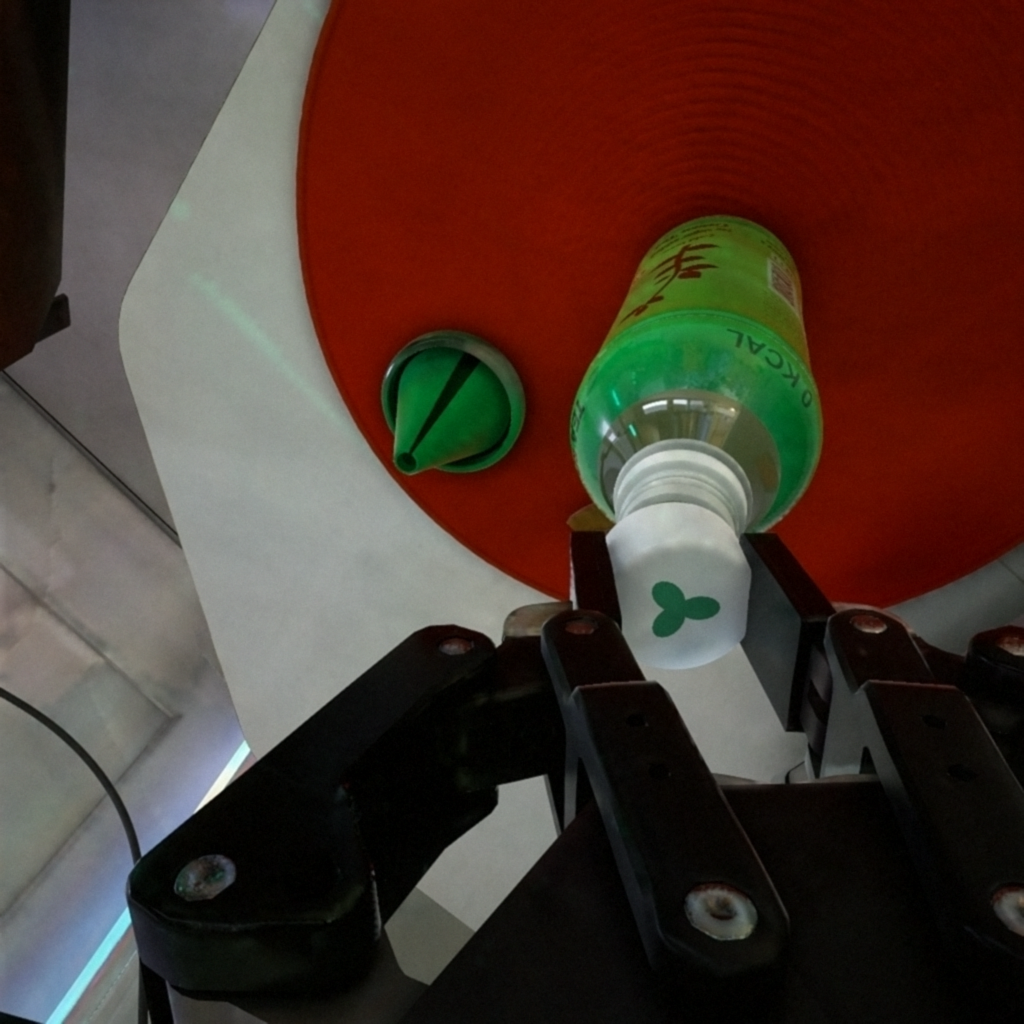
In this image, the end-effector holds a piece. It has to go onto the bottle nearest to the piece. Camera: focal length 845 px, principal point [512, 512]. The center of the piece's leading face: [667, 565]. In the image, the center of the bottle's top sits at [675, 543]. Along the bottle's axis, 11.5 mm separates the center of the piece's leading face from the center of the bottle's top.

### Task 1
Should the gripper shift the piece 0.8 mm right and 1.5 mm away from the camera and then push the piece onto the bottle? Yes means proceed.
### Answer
No. Tilt the piece's rear end 13° left and 4° away from the camera, pivoting on its leading end. Then make that move, and slide it straight on.
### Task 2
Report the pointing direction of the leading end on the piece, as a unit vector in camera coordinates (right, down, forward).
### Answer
[0.01, -0.45, 0.89]
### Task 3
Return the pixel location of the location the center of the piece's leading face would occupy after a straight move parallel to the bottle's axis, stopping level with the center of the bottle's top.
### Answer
[672, 537]
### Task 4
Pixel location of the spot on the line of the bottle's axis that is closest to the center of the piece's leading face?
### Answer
[670, 571]
